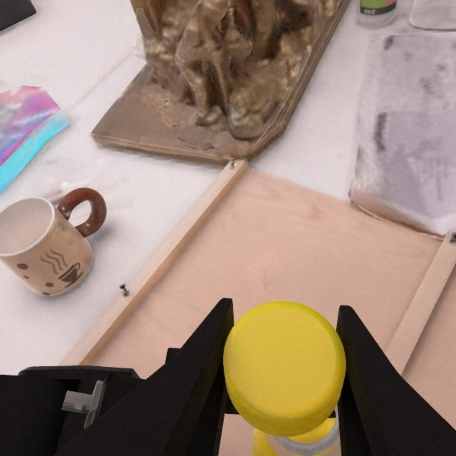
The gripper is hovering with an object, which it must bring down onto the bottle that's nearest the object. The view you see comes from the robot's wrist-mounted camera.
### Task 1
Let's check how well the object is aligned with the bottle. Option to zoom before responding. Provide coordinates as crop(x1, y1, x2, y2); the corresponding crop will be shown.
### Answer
crop(140, 226, 370, 456)
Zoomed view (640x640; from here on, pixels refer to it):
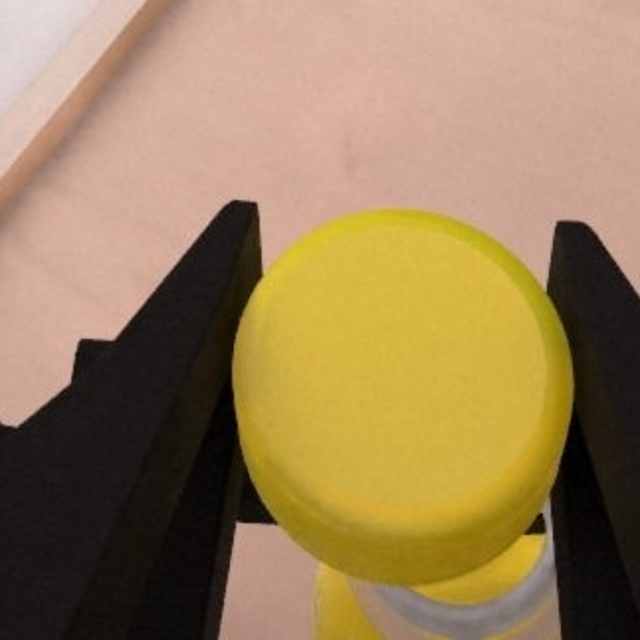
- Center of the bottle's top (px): (454, 505)
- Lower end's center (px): (397, 415)
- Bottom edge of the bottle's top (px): (465, 622)
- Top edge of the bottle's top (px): (444, 400)
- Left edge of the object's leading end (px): (240, 420)
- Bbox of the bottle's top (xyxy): [351, 402, 562, 619]
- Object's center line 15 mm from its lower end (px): (400, 368)
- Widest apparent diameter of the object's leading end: 328 px
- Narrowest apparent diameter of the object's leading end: 312 px
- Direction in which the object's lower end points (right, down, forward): [0.09, 0.56, 0.83]
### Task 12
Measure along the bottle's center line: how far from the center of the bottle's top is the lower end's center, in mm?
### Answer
Can't tell exactly from nearly end-on: about 27 to 44 mm. A side view would settle it.
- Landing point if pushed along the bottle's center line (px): (428, 504)
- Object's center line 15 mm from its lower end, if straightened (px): (380, 364)
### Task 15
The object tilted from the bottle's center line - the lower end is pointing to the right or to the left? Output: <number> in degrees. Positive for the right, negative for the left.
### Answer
-7
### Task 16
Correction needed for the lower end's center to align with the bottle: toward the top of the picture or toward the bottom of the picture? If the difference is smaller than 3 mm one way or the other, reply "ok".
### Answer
ok
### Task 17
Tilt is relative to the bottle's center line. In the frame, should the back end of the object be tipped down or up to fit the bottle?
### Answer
up
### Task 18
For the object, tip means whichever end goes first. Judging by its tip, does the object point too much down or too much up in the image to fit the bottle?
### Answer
up
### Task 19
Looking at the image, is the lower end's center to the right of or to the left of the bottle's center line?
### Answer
Left
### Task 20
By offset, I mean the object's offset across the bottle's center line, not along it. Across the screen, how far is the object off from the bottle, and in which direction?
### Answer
3.2 mm to the left
